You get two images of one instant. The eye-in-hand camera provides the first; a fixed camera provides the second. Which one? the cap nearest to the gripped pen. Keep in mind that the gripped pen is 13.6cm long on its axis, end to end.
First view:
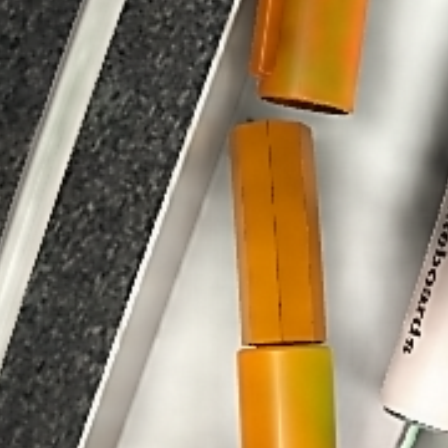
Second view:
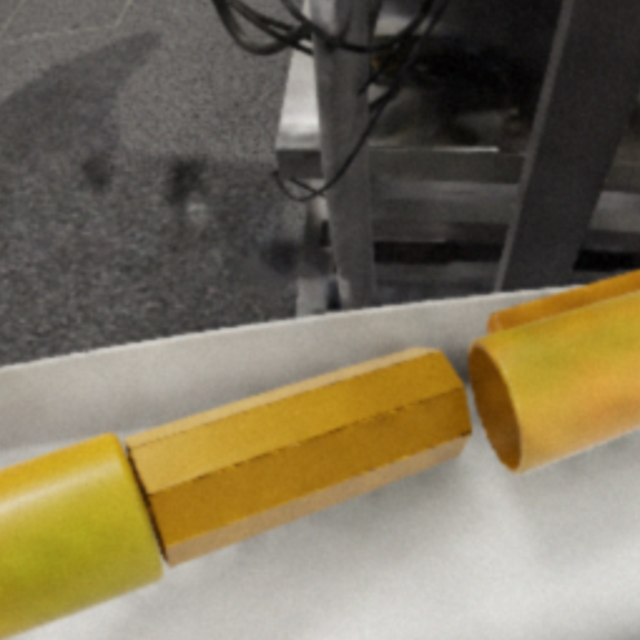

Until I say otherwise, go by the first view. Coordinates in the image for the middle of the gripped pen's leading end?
(270, 130)
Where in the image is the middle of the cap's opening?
(304, 105)
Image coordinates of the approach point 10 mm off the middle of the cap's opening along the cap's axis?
(294, 164)
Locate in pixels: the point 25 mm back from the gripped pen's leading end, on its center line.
(280, 279)
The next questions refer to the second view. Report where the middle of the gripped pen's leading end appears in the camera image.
(437, 401)
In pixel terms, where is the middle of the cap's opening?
(494, 408)
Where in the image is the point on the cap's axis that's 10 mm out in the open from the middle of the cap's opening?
(411, 436)
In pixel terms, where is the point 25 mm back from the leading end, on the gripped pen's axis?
(239, 470)
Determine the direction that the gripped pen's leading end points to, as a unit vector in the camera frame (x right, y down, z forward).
[0.82, -0.30, 0.49]
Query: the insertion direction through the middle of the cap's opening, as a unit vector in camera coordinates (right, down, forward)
[0.93, -0.31, 0.21]
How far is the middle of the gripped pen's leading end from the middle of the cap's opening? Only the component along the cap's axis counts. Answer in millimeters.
5 mm
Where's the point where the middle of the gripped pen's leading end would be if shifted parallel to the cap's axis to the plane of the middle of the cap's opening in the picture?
(477, 388)
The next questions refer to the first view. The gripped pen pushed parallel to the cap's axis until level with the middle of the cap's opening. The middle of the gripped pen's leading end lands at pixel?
(274, 100)
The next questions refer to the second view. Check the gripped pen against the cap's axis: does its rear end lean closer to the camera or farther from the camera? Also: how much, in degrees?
18° closer
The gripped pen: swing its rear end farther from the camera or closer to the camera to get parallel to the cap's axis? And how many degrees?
18° farther
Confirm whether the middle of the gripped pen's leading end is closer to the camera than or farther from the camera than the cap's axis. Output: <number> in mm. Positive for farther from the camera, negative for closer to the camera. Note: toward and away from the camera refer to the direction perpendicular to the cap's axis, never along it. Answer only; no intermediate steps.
4
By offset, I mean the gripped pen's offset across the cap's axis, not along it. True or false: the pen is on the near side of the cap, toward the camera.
False
